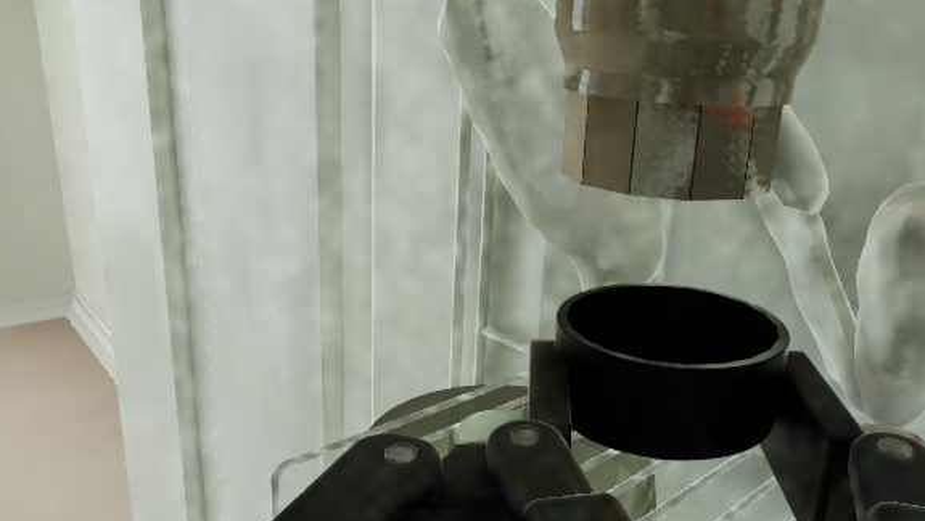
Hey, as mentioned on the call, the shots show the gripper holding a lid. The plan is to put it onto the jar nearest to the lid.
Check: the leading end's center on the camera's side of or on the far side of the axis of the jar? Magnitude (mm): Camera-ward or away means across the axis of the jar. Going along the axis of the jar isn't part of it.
5.3 mm to the camera's side
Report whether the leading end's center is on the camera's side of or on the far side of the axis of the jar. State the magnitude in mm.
5.3 mm to the camera's side
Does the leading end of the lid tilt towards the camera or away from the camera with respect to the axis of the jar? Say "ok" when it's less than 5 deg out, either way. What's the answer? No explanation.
ok
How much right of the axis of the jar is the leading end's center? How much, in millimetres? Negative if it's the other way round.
4.4
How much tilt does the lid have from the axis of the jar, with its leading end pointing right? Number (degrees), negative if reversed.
-1
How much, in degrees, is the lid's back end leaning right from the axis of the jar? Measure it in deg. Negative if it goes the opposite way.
1
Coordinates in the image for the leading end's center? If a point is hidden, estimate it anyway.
(670, 320)
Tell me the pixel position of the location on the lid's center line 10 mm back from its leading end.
(665, 366)
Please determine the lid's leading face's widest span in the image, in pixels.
235
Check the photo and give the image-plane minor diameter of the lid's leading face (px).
83
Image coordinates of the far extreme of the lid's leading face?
(674, 283)
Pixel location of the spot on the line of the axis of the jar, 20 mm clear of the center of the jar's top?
(653, 278)
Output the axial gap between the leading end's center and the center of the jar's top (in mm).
26.4
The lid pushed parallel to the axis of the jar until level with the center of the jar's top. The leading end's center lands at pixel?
(688, 186)
